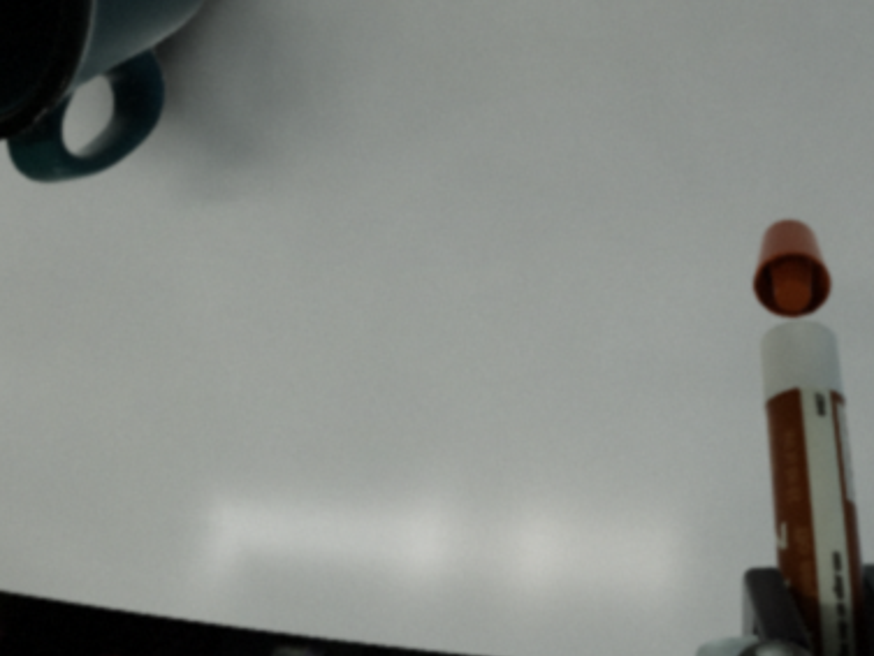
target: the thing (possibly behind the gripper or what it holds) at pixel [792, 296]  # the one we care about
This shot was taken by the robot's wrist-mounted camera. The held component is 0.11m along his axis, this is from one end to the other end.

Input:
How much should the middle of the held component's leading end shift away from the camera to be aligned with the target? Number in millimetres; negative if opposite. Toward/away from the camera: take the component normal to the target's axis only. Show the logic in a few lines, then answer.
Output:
Leading end at (798,341), target at (792,296)
Gap along the axis ≈ 17.1 mm
Pushed straight on, it lands at (795,302)
Its miss has a component of 5.9 px further from the camera
Scale that way ≈ 3.59 px/mm
Offset = 5.9 / 3.59 = 1.6 mm
Answer: -1.6

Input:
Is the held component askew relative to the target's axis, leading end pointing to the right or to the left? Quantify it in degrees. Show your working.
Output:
Leading end at (798,341)
50 mm back along its center line: (818,554)
If it were straight, that would be at (805,495)
The difference has a component of 12.1 px to the right
At about 5.3 px/mm, that's 12.1 / 5.3 = 2.3 mm
Its tail end leans asin(2.3 / 50) = 3° that way, so its leading end points to the left
Answer: 3 deg left

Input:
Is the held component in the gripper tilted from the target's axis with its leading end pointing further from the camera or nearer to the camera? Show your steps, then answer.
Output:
If it were straight, the held component would be seen about 33° from end-on
It's seen about 57° from end-on
Its tail end leans 57 - 33 = 24° further from the camera, so its leading end points nearer to the camera
Answer: nearer

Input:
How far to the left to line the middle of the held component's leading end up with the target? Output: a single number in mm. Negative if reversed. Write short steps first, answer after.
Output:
Leading end at (798,341), target at (792,296)
Gap along the axis ≈ 17.1 mm
Pushed straight on, it lands at (795,302)
Its miss has a component of 2.4 px to the right
Scale that way ≈ 4.19 px/mm
Offset = 2.4 / 4.19 = 0.6 mm
Answer: +0.6

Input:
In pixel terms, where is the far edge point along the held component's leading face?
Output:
(798,362)

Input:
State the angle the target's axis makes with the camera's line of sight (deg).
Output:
30

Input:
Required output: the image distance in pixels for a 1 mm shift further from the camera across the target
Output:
3.6
